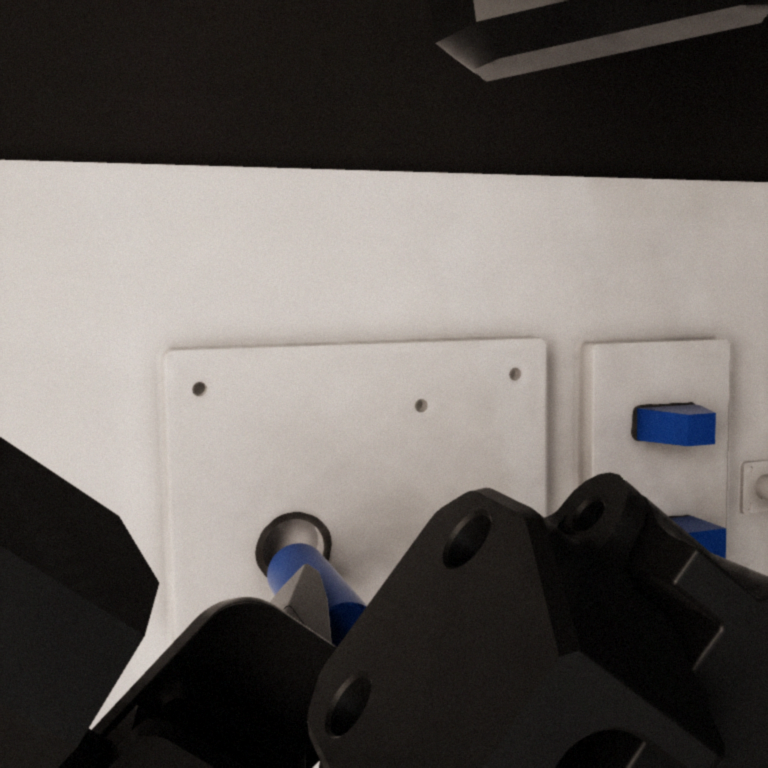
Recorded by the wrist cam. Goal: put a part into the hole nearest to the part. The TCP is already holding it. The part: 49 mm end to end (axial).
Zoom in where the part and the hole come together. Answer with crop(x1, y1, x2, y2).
crop(180, 480, 390, 690)
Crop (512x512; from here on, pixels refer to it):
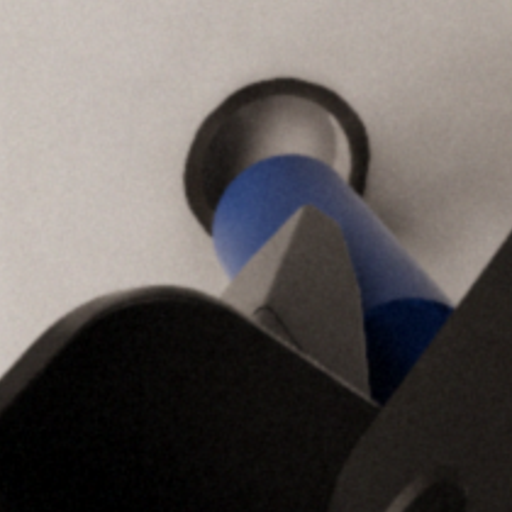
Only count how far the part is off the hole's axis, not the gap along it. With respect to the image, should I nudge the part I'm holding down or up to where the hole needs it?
up
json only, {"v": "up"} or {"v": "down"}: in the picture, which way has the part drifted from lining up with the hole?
{"v": "down"}
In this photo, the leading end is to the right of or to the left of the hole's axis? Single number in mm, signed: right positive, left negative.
-0.7
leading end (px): (284, 225)
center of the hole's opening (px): (277, 170)
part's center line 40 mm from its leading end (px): (379, 353)
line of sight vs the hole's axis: 20 degrees
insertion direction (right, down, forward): [-0.31, -0.09, 0.95]
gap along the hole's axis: 6.7 mm
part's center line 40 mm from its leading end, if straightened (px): (379, 354)
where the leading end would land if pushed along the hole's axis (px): (271, 207)
